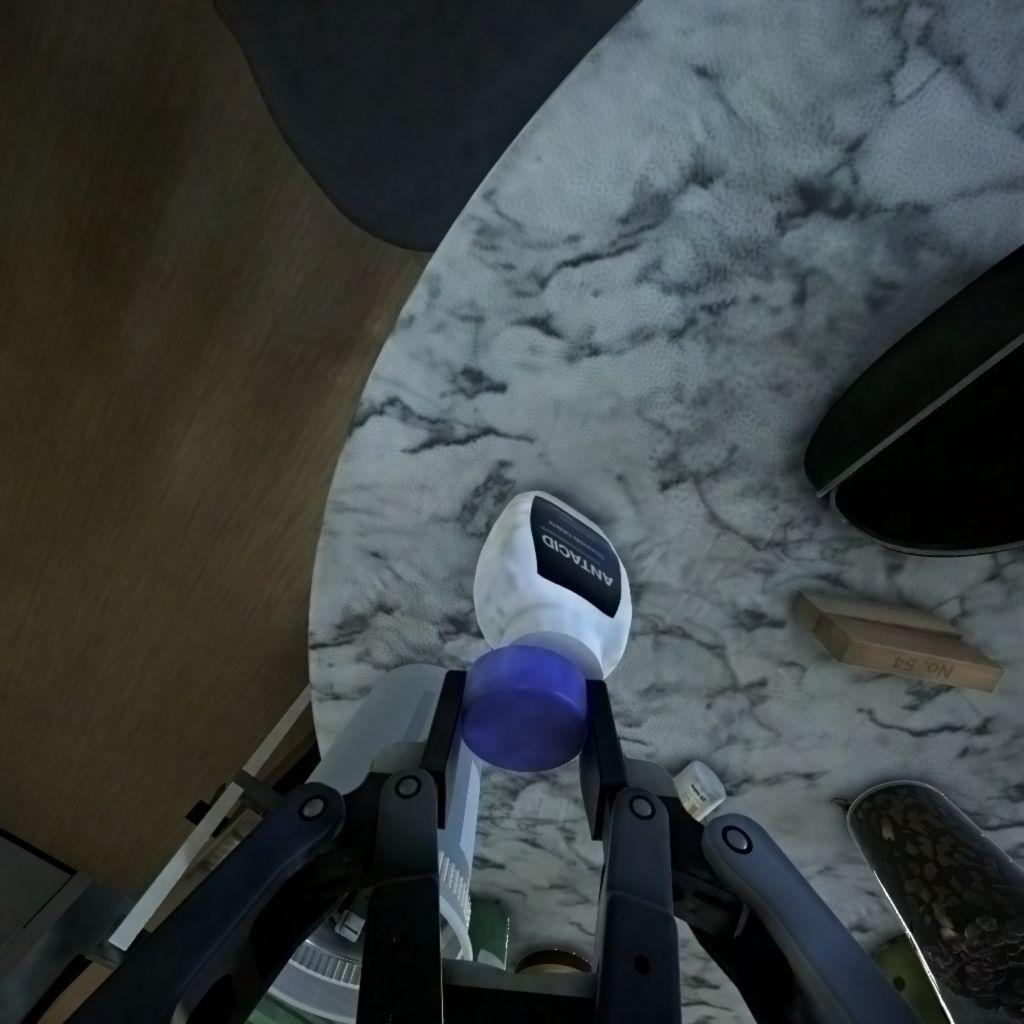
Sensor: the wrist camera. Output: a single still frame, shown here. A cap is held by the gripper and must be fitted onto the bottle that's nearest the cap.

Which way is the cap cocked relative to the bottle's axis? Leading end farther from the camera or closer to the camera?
Closer

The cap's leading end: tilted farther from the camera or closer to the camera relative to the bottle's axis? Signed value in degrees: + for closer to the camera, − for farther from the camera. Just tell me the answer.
10

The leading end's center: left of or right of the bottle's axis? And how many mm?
7.2 mm left

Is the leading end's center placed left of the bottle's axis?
Yes

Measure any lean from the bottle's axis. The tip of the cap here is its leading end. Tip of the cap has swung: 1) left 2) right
1

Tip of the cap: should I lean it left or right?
Right.

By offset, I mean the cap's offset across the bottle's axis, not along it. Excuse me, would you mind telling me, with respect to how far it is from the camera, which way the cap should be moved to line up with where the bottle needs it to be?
Nearer the camera

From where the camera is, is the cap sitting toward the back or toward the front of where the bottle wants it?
back
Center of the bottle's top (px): [548, 678]
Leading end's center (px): [525, 690]
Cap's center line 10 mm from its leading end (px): [524, 718]
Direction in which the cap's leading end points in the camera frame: [0.06, -0.47, 0.88]
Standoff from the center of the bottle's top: 4.5 mm
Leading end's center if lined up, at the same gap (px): [548, 688]
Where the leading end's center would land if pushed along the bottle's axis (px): [526, 681]
